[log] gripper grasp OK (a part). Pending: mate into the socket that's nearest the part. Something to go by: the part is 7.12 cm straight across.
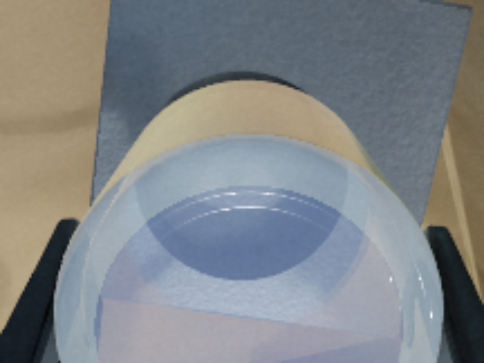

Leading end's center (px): [247, 211]
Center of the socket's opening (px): [241, 180]
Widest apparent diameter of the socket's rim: 213 px
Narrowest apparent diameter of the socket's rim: 208 px
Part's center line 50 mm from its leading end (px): [248, 273]
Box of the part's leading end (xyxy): [118, 80, 375, 329]
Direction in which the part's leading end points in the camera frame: [-0.02, -0.28, 0.96]

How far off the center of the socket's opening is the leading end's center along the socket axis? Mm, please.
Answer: Unclear from nearly end-on: about 52 to 78 mm. A side view would settle it.
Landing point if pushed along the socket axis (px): [245, 171]

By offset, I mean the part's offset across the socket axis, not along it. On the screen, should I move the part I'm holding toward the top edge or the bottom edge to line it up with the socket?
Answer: bottom

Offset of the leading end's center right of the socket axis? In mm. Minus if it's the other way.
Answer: 1.1

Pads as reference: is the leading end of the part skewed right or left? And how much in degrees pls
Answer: Left, 1°
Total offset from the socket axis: 3.4 mm
